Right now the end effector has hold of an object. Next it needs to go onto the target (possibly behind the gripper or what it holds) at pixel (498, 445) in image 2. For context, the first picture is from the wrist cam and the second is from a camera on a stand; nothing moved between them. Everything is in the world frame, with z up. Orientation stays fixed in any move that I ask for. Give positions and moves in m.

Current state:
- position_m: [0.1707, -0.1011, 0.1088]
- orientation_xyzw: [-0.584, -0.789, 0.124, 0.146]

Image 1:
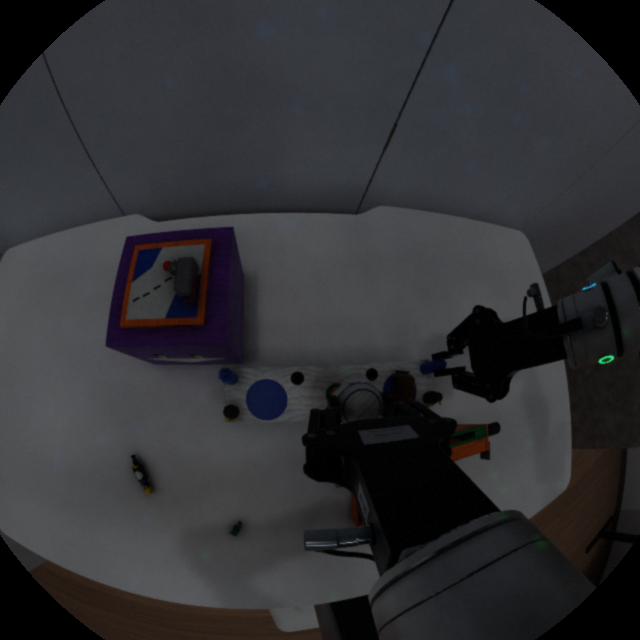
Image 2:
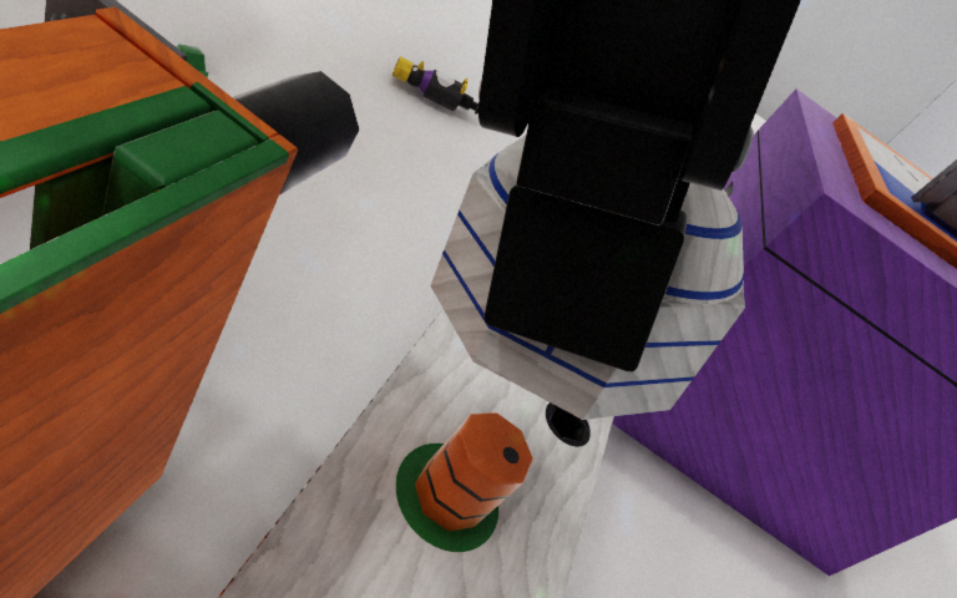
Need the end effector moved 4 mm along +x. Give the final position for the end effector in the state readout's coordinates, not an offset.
[0.1747, -0.1011, 0.1088]
